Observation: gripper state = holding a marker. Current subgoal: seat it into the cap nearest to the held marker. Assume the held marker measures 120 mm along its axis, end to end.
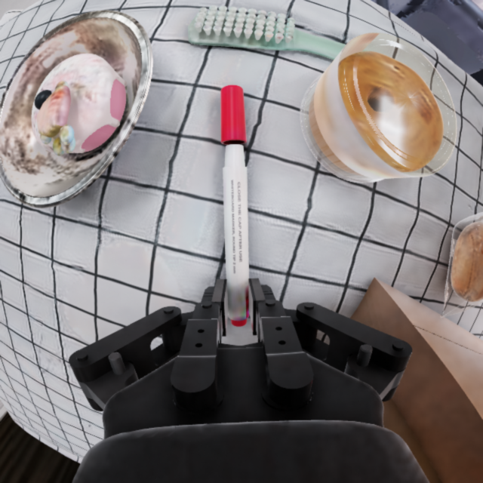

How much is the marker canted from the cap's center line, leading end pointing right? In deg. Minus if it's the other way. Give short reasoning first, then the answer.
Leading end at [234, 145]
50 mm back along its center line: [236, 224]
If it were straight, that would be at [237, 224]
The difference has a component of 1.3 px left
At about 1.59 px/mm, that's 1.3 / 1.59 = 0.8 mm
Its rear end leans asin(0.8 / 50) = 1° that way, so its leading end points right
Answer: 1
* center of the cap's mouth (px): [233, 142]
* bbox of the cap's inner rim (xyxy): [223, 140, 244, 144]
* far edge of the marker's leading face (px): [234, 147]
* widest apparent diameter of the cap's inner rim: 22 px
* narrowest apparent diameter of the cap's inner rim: 5 px
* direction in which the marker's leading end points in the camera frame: [-0.02, -0.98, -0.18]
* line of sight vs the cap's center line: 77°
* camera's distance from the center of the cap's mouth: 15.1 cm
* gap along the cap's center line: 1.9 mm
